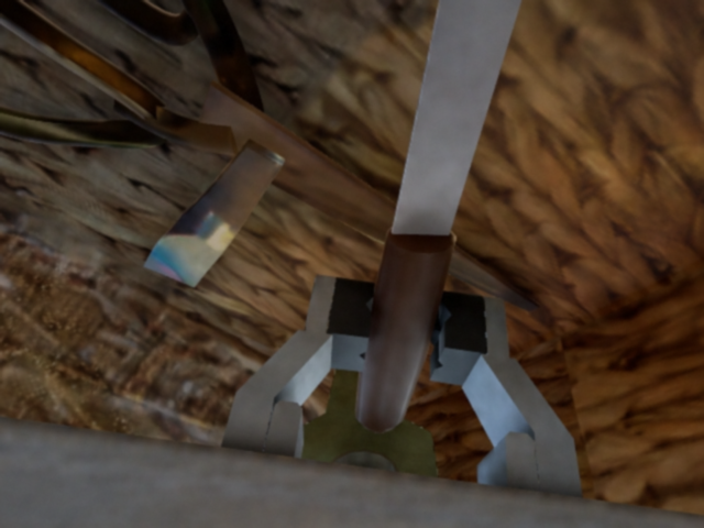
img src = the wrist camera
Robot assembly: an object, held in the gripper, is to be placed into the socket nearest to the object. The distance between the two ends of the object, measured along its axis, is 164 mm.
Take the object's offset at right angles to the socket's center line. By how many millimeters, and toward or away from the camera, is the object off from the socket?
12.7 mm away from the camera.
